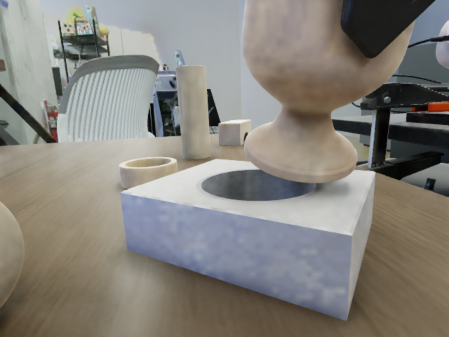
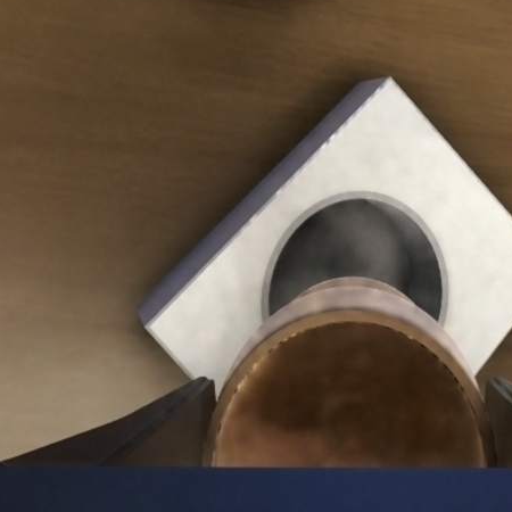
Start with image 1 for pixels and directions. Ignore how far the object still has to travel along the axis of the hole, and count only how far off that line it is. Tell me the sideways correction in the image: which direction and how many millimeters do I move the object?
Left, 15.6 mm
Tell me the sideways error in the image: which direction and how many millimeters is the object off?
Right, 15.6 mm
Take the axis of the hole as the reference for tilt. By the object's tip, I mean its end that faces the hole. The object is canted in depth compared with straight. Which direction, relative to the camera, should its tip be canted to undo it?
Toward the camera
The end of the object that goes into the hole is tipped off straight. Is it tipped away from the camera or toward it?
away
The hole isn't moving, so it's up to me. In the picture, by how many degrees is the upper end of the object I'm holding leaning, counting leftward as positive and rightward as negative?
-7°
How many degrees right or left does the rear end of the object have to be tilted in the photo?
7° left.
